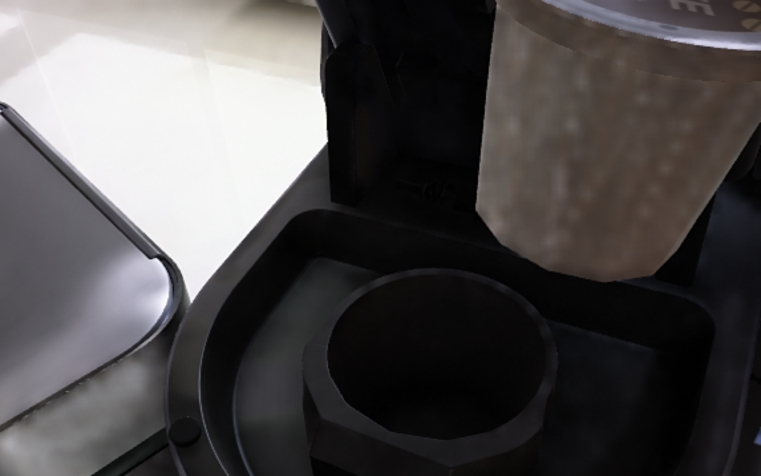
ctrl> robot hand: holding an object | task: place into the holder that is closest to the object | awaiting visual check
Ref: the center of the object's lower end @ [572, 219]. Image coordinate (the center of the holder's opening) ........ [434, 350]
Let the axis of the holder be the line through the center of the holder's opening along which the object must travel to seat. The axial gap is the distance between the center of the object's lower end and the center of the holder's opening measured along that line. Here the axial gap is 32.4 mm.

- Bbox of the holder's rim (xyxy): [329, 276, 545, 439]
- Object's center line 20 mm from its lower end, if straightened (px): [584, 126]
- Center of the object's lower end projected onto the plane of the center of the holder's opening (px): [556, 336]
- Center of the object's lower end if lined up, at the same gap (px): [431, 235]
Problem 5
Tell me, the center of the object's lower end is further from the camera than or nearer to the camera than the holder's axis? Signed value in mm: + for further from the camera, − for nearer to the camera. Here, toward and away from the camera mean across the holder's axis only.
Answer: 6.1
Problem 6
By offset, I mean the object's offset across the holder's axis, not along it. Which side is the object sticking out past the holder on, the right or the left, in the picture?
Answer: right
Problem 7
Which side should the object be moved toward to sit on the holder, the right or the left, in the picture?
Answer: left
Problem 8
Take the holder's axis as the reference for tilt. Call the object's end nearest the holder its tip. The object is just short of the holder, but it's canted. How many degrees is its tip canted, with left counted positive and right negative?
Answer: +10°
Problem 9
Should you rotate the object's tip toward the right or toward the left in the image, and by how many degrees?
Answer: Toward the right, 10°
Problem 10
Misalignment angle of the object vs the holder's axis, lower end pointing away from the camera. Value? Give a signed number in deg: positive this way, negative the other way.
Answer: -6
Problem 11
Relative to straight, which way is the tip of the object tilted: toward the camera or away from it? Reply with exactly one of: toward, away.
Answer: toward
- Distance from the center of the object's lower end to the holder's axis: 26.0 mm
